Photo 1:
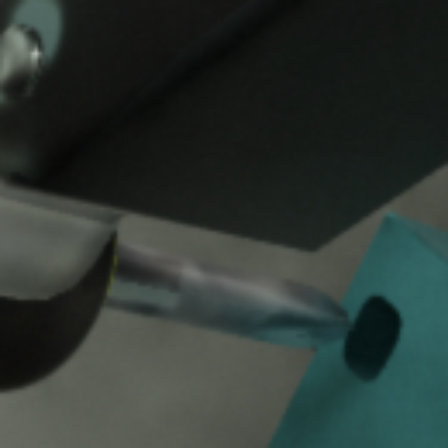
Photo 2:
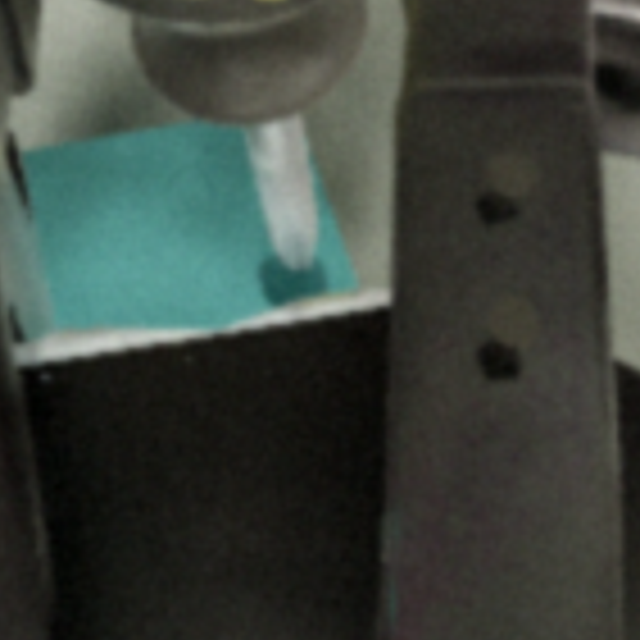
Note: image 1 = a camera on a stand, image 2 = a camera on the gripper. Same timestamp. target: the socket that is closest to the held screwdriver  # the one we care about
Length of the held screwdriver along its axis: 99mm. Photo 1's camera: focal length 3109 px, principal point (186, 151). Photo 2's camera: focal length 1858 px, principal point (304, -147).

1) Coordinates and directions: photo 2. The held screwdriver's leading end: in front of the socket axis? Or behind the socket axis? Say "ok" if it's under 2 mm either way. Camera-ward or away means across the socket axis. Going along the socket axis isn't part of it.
ok

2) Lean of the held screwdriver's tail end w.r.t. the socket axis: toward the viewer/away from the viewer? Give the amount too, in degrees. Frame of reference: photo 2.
toward, 3°

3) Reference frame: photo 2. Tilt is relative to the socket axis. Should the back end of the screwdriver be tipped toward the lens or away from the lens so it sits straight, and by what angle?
Away from the lens, 3°

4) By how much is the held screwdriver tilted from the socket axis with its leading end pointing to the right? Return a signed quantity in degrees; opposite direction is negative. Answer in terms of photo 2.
11

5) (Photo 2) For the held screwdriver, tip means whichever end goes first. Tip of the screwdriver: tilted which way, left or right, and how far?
11° to the right
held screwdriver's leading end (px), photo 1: (343, 325)
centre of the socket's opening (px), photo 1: (372, 338)
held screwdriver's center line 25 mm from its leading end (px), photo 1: (153, 283)
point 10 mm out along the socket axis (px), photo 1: (289, 310)
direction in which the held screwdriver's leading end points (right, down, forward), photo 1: [0.72, 0.19, 0.67]
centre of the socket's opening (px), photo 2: (293, 280)
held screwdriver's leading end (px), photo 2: (301, 263)
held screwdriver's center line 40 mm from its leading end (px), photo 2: (250, 35)
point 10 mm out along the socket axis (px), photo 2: (299, 226)
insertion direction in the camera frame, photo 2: [-0.08, 0.74, 0.66]
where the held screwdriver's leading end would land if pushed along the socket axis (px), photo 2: (299, 279)
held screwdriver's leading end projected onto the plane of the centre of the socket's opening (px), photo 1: (368, 333)
